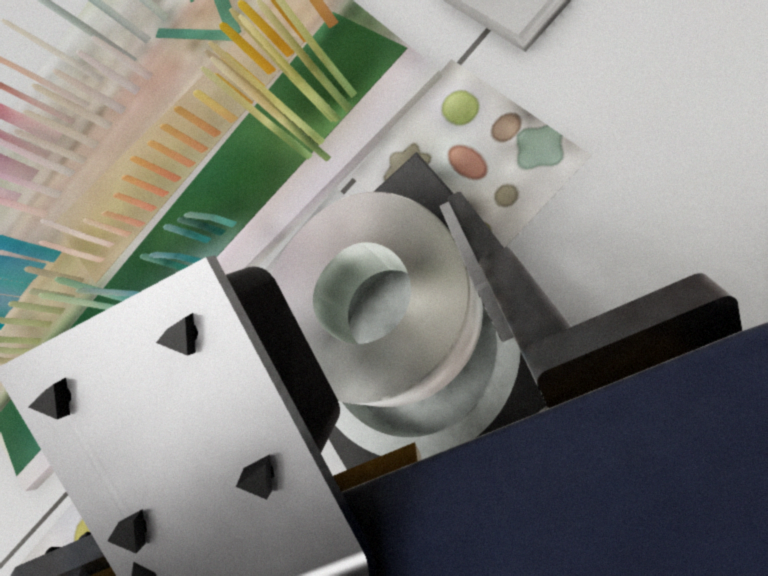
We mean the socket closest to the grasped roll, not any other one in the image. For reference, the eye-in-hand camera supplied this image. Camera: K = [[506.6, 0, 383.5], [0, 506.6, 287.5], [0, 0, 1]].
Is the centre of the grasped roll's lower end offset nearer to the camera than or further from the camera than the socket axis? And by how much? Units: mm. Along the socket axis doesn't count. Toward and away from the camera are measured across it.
Further, 6 mm

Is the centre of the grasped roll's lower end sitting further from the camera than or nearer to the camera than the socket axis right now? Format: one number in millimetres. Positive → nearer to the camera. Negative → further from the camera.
-6

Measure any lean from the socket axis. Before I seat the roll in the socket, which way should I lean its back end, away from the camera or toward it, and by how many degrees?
Away from the camera, by 3 degrees.

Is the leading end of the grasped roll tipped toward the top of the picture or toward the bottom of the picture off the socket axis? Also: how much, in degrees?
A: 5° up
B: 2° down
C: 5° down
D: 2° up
C

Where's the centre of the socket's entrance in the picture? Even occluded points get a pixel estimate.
(404, 342)

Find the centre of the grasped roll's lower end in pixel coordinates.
(389, 312)

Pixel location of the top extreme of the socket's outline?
(429, 255)

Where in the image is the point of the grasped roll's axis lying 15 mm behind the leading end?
(375, 302)

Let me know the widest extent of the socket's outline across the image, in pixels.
183 px

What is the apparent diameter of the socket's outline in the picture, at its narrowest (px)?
171 px

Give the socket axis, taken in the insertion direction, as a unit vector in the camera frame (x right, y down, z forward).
[0.39, 0.18, 0.91]

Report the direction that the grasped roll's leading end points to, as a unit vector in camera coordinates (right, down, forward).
[0.31, 0.25, 0.92]

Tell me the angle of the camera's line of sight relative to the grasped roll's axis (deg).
22°

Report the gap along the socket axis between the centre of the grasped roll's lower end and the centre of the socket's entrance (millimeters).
9 mm

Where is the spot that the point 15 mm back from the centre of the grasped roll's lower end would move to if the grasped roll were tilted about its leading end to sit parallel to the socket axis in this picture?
(372, 306)

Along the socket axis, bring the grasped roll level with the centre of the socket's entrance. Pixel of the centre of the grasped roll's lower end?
(398, 315)
